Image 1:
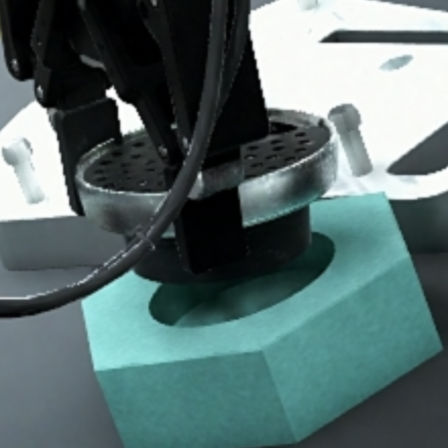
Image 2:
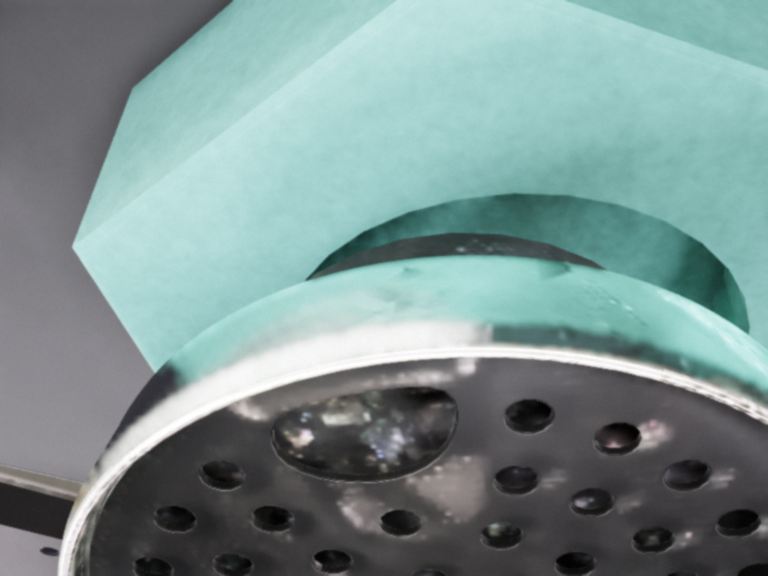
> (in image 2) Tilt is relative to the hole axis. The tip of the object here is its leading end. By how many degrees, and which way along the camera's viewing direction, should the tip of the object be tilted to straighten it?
11° toward the camera
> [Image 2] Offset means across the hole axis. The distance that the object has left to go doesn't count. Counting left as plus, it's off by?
7.5 mm
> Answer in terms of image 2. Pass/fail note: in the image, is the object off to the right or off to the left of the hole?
Off to the left
